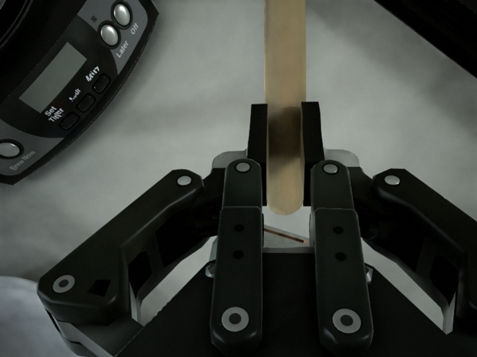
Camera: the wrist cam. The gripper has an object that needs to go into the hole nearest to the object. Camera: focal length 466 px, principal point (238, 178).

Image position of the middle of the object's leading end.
(285, 214)
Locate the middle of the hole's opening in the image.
(283, 235)
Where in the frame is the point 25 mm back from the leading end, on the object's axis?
(285, 164)
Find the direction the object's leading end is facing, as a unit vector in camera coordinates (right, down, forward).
[0.04, 0.90, 0.44]
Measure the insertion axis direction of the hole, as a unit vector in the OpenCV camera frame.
[-0.20, 0.90, 0.38]
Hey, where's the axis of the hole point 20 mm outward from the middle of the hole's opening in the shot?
(294, 194)
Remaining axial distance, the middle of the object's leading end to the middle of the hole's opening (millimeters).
5 mm
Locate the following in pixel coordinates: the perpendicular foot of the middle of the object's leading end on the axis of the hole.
(285, 225)
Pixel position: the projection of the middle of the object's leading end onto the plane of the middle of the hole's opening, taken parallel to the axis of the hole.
(283, 223)
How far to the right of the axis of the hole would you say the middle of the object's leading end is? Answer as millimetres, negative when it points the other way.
-1
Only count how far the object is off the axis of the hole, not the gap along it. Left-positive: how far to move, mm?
-1 mm
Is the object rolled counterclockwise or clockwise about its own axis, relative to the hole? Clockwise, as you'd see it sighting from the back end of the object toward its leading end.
Counterclockwise
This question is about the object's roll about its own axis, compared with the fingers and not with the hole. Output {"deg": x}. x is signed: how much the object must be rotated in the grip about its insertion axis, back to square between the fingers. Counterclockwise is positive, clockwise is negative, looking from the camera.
{"deg": -13}
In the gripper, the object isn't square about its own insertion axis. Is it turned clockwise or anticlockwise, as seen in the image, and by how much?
anticlockwise, 13°
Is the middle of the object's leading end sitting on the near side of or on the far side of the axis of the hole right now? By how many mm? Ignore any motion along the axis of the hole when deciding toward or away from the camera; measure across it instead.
11 mm to the far side
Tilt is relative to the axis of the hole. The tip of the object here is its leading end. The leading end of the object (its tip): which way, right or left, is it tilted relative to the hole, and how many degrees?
Right, 13°
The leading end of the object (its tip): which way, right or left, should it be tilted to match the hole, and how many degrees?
Left, 13°
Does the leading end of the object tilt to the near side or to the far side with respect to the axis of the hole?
Far side
